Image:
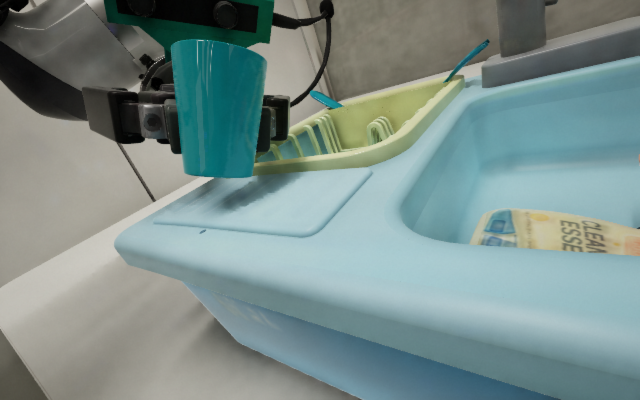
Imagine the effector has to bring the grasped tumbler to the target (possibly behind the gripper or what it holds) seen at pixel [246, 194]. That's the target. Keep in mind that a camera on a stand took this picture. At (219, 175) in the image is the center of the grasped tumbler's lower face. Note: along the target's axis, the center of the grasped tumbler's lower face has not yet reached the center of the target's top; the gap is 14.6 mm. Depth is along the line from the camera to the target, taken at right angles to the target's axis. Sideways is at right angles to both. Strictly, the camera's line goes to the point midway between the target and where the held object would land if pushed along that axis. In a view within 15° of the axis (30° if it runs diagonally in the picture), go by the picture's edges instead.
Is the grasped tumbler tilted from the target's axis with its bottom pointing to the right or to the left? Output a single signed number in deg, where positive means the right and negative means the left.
-26
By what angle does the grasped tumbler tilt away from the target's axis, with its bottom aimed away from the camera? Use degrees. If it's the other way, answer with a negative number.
-6
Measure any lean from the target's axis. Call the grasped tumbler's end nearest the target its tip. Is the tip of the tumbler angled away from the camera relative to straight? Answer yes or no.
no
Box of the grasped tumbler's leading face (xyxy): [183, 172, 252, 178]
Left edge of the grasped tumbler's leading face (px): (183, 173)
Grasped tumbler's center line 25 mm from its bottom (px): (220, 121)
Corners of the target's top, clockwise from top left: (147, 219), (218, 178), (377, 162), (309, 229)
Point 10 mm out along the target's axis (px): (238, 176)
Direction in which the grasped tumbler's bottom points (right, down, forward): [-0.07, 0.99, 0.14]
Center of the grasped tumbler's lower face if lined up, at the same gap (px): (234, 168)
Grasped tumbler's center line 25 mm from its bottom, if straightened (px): (194, 124)
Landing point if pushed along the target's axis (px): (232, 201)
